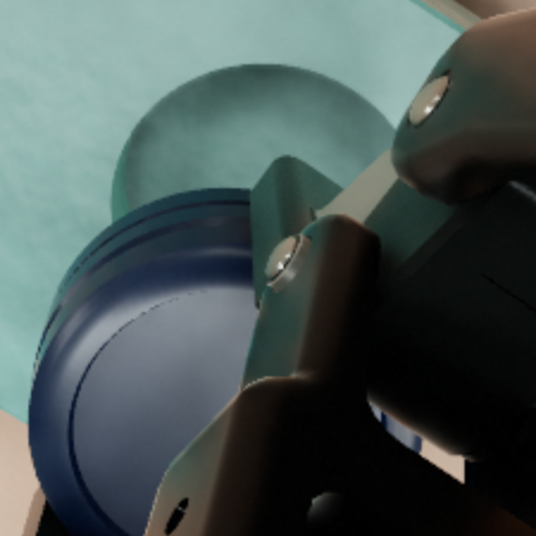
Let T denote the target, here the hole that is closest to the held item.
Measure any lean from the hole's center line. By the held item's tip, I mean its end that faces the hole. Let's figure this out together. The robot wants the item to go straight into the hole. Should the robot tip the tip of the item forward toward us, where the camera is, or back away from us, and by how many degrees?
Forward toward us, 4 degrees.

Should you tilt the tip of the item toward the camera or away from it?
toward

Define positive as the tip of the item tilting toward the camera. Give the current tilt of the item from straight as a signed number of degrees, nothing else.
-4

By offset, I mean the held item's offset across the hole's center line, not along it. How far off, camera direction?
7.1 mm too far from the camera.

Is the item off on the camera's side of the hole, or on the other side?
the other side

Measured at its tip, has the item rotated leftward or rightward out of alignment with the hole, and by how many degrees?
Leftward, 7°

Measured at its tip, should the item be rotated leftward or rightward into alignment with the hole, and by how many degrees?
Rightward, 7°

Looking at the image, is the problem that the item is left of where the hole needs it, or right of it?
It's left of it.

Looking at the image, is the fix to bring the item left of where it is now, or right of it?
The fix is to bring it right.
